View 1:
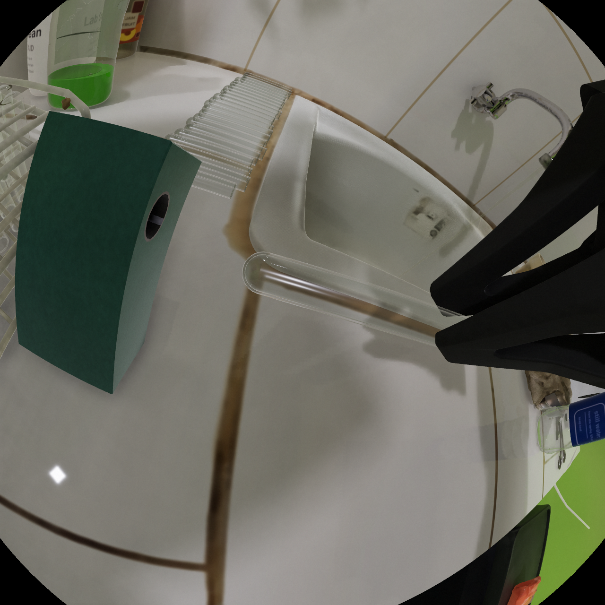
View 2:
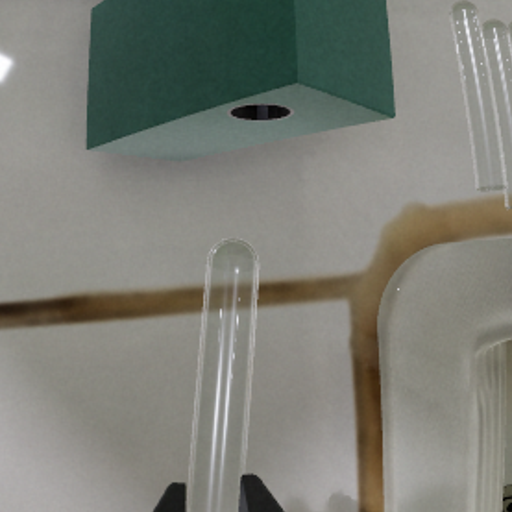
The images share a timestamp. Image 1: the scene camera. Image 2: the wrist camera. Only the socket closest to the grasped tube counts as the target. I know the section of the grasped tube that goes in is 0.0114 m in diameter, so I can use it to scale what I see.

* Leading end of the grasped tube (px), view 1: (243,267)
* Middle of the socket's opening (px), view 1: (157,216)
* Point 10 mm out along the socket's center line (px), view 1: (187,228)
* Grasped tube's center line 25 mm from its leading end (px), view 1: (333,294)
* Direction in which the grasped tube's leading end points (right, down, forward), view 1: [-0.96, -0.29, 0.01]
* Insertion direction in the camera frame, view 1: [-0.89, -0.35, -0.30]
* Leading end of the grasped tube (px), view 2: (234,239)
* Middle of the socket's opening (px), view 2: (260,112)
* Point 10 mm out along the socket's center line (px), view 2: (261,155)
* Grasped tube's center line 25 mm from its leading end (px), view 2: (226,352)
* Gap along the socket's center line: 29.1 mm
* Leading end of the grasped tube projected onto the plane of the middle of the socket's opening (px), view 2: (233,110)
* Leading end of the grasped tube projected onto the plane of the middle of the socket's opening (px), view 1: (146,228)
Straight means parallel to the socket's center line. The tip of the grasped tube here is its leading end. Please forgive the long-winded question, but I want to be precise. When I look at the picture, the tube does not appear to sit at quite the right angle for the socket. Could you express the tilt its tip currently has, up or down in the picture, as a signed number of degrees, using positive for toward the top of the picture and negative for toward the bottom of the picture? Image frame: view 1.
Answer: -6°
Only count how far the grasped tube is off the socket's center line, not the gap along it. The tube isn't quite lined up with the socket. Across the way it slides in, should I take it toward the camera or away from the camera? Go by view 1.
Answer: away
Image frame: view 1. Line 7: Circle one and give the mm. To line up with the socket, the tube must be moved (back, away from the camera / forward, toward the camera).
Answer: Back, away from the camera, 4.9 mm
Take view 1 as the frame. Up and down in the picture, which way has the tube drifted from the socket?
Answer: Down
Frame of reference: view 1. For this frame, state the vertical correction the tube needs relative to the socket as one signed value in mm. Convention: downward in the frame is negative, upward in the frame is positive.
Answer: +4.2 mm
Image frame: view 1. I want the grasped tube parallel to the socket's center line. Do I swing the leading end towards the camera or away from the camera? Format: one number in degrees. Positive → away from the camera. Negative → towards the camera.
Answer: -18
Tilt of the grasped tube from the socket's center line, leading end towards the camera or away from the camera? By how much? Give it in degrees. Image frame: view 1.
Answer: 18 degrees away
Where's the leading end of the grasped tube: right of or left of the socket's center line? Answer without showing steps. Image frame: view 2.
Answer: Left
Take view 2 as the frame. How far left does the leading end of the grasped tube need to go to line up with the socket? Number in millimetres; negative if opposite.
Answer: -6.1
